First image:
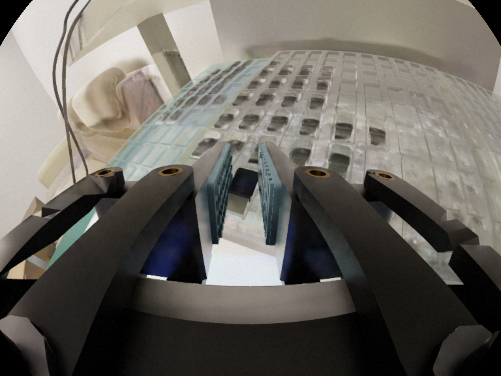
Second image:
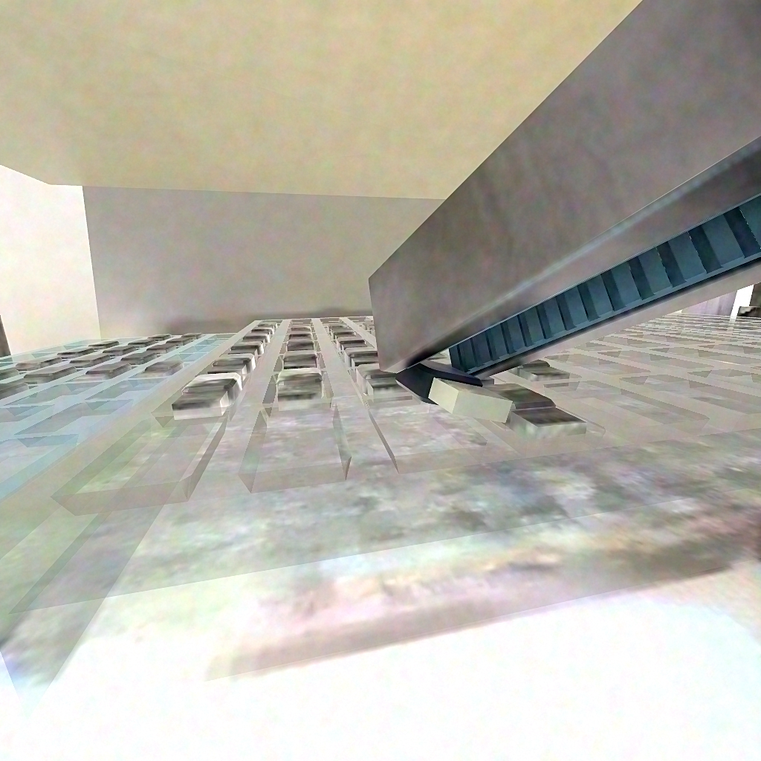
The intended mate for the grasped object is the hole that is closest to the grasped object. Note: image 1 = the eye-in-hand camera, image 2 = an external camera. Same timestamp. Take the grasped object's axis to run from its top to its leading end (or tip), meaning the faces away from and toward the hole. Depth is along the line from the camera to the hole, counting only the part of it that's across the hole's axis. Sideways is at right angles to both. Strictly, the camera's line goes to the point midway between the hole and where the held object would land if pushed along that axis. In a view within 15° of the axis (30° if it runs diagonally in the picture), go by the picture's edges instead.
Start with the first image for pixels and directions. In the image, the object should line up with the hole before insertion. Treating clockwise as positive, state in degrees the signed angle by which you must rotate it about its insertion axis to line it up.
+6°

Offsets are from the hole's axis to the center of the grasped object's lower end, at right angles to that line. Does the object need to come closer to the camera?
No.

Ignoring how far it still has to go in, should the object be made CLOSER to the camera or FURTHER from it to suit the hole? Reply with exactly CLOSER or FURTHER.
FURTHER

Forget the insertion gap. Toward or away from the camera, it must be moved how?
Away from the camera

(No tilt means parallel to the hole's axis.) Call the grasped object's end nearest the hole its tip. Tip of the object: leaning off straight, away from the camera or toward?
Away

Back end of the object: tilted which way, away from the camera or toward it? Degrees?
Toward the camera, 11°

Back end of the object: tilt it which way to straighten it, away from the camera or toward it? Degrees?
Away from the camera, 11°

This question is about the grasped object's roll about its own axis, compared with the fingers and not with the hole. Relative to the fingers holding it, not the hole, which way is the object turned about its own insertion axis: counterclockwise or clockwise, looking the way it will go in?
Clockwise

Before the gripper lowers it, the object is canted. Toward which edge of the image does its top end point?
Right
